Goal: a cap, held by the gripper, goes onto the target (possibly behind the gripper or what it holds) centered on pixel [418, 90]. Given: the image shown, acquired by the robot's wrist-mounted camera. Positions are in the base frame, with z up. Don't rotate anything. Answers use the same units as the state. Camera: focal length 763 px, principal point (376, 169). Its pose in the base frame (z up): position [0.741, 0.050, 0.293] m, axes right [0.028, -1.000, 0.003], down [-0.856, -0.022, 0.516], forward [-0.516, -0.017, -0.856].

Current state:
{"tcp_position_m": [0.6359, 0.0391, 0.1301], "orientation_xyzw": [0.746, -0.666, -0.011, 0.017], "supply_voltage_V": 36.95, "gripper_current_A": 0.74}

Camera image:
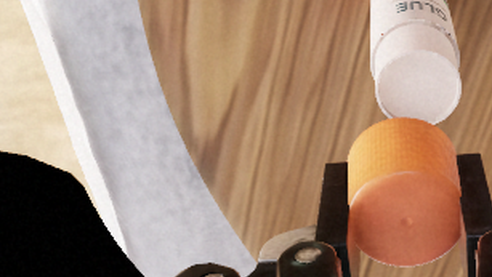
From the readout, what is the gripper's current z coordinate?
0.1301
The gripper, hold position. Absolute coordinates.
[0.6359, 0.0391, 0.1301]
